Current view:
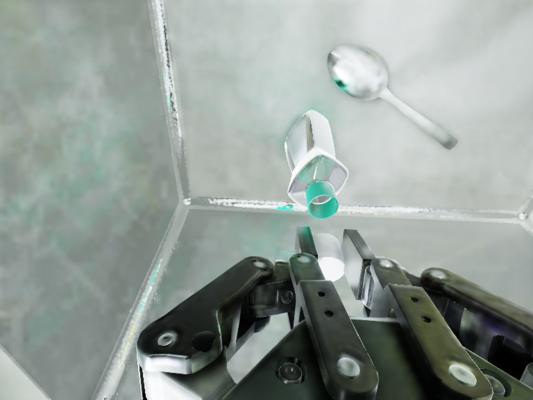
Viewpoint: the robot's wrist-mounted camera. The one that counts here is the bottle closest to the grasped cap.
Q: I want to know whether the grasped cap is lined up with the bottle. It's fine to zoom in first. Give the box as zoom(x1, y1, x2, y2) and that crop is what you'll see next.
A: zoom(250, 170, 380, 300)
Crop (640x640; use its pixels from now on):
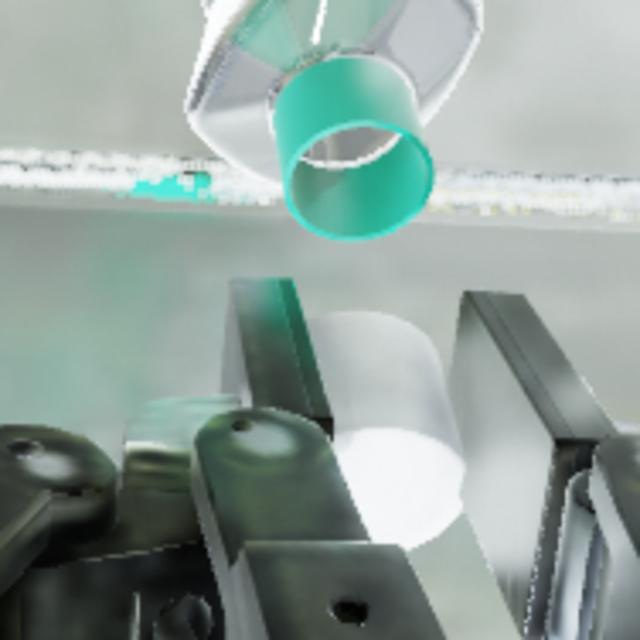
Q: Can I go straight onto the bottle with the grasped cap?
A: Not yet. Swing the grasped cap's tail end 2° towards the camera, pivoting on its leading end. Move the grasped cap 6.8 mm right and 7.8 mm towards the camera. Then push it straight on.
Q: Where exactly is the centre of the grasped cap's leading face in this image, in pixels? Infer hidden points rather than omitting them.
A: [343, 378]
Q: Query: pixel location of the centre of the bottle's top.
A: [358, 183]
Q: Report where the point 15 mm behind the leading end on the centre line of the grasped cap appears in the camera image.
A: [363, 476]
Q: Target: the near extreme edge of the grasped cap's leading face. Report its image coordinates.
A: [328, 311]
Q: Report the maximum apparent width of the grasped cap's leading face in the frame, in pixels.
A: 193 px
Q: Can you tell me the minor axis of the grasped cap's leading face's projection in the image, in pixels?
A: 131 px
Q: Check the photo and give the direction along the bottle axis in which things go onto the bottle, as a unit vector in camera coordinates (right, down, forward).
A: [0.01, -0.59, 0.81]
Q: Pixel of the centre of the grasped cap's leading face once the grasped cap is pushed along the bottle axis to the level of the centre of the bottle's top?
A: [317, 236]
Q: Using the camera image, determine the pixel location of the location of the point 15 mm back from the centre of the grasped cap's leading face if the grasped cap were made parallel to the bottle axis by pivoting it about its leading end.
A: [361, 473]
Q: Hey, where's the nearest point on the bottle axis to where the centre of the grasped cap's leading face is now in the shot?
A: [391, 323]
